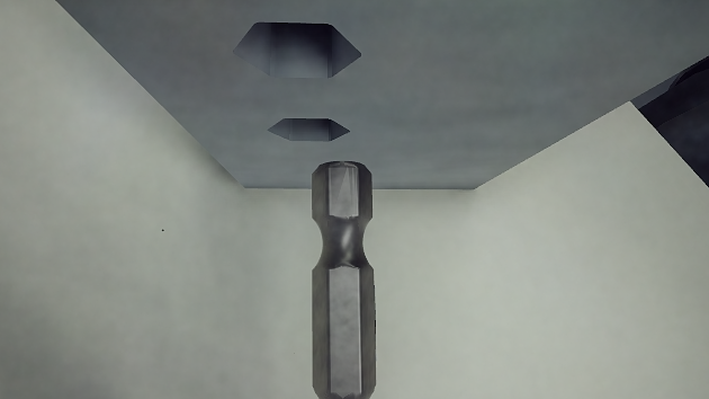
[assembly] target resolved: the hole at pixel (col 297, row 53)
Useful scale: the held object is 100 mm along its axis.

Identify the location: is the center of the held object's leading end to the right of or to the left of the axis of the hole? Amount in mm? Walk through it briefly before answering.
Leading end at [341, 165], hole at [297, 53]
Gap along the axis ≈ 9.3 mm
Pushed straight in, it lands at [341, 90]
Its miss has a component of 43.9 px to the right
Scale that way ≈ 9.02 px/mm
Offset = 43.9 / 9.02 = 4.9 mm
=> right, 4.9 mm
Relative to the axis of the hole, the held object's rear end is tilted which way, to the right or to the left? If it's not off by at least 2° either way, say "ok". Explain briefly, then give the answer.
Leading end at [341, 165]
20 mm back along its center line: [343, 339]
If it were straight, that would be at [341, 339]
The difference has a component of 2.2 px to the right
At about 8.88 px/mm, that's 2.2 / 8.88 = 0.2 mm
Its rear end leans asin(0.2 / 20) = 1° that way, so its leading end points to the left
=> ok
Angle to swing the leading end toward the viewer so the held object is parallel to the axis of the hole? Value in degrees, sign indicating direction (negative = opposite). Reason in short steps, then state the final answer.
If it were straight, the held object would be seen about 77° from end-on
It's seen about 77° from end-on
Its rear end leans 77 - 77 = 0°
=> 0
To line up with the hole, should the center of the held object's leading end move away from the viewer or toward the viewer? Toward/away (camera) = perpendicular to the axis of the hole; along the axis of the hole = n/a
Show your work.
Leading end at [341, 165], hole at [297, 53]
Gap along the axis ≈ 9.3 mm
Pushed straight in, it lands at [341, 90]
Its miss has a component of 35.2 px away from the viewer
Scale that way ≈ 3.7 px/mm
Offset = 35.2 / 3.7 = 9.5 mm
=> toward
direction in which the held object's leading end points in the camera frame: [-0.02, -0.99, 0.15]
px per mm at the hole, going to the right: 10.0
